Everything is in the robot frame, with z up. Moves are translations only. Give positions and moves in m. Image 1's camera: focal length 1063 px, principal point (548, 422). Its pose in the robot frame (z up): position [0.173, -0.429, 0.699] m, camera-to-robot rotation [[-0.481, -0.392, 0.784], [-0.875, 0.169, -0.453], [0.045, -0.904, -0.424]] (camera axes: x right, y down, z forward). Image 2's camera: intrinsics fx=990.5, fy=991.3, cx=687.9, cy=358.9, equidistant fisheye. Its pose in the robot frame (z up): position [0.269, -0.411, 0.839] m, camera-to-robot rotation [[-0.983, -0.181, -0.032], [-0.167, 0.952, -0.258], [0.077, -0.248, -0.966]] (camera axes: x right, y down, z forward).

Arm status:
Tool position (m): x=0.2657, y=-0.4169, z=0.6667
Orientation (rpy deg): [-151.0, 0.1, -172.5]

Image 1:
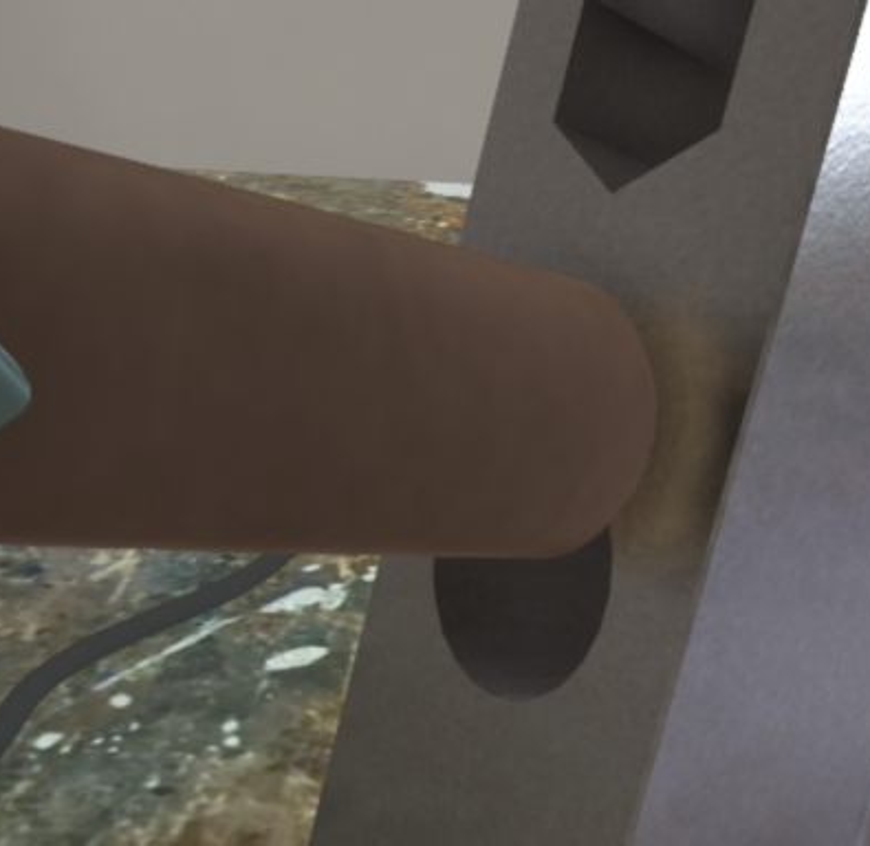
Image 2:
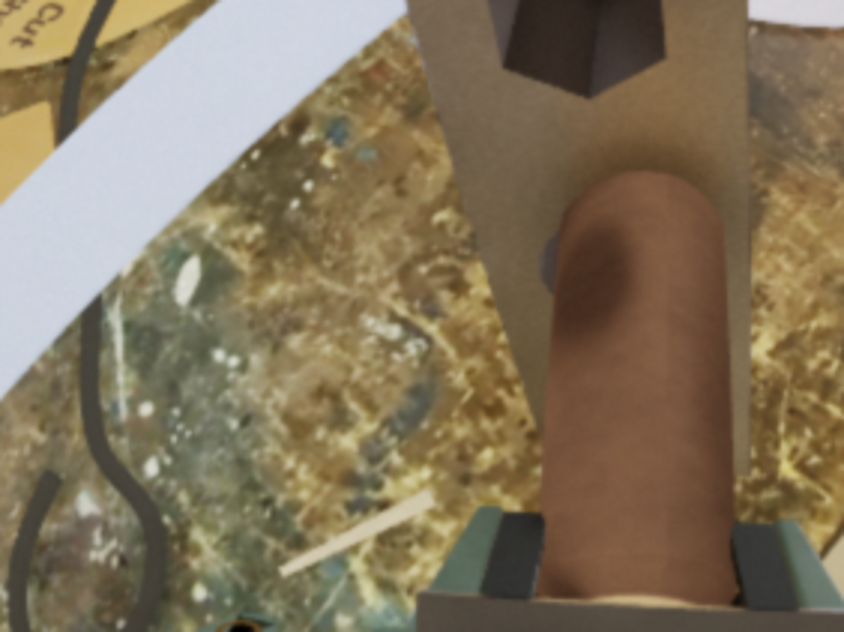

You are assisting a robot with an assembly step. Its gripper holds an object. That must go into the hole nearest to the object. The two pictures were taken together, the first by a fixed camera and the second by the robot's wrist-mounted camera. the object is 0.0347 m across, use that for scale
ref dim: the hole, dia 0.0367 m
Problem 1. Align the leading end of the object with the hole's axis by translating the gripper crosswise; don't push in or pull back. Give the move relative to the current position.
x=0.0039, y=0.0089, z=-0.0209
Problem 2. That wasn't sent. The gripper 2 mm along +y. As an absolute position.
x=0.2657, y=-0.4149, z=0.6667
